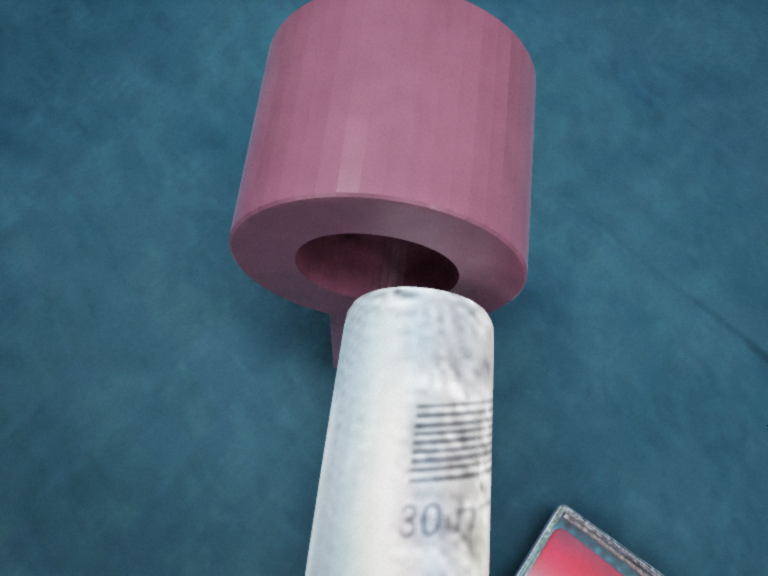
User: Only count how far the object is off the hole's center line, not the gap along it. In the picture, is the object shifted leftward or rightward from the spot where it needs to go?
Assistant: It's shifted rightward.
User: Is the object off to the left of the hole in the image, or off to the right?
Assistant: It's off to the right.
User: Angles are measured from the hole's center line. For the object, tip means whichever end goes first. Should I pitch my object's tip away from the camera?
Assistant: No.
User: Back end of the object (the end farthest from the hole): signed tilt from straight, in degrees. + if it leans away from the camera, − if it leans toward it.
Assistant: -5°
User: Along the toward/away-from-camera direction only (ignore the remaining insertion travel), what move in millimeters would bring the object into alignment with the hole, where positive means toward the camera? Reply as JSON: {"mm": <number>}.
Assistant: {"mm": 9}
